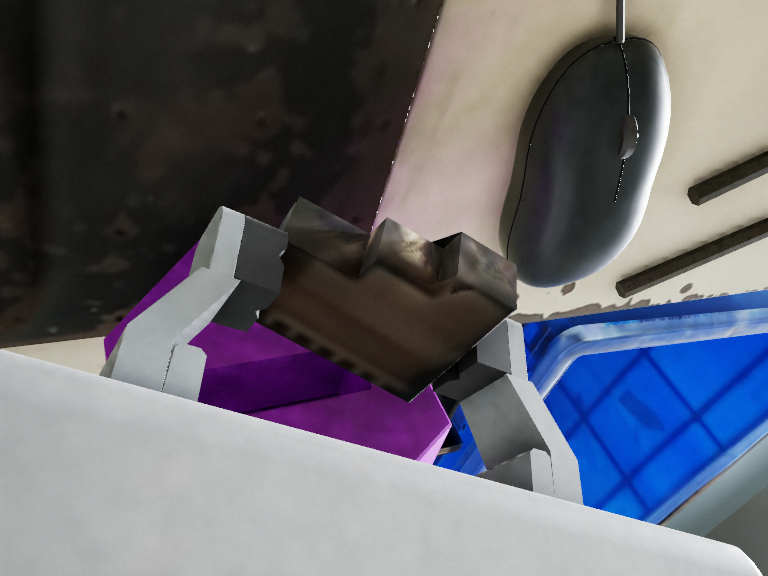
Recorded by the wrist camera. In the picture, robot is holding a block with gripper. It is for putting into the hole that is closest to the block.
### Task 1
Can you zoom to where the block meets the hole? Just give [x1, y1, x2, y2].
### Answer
[150, 130, 560, 540]
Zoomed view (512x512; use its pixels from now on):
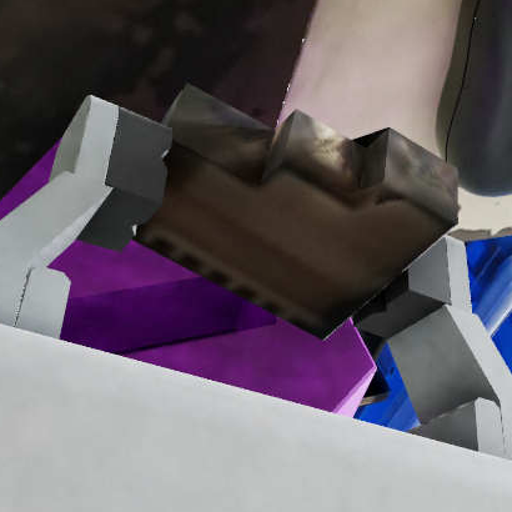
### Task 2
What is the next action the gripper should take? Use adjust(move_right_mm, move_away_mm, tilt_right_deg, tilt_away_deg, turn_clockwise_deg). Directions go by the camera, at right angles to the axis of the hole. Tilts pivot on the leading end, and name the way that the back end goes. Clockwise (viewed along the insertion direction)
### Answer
adjust(-10.4, 6.3, -19, 0, -32)
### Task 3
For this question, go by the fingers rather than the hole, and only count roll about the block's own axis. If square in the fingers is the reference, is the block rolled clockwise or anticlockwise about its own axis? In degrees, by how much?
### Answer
clockwise, 12.7 deg
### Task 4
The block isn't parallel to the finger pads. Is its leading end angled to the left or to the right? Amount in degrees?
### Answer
left, 0.3 deg
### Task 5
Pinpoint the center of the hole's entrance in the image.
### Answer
(162,313)
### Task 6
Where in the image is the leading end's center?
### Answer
(225,258)
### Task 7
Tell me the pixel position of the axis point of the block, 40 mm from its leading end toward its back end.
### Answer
(337,126)
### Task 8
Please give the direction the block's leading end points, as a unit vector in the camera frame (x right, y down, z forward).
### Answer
[-0.52, 0.60, 0.61]
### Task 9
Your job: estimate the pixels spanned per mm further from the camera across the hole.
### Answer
3.6
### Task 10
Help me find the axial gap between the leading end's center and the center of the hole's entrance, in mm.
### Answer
29.1 mm
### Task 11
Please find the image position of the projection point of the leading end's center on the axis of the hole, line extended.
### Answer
(179,225)
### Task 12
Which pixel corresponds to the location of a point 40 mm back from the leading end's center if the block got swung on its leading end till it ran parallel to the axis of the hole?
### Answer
(265,99)
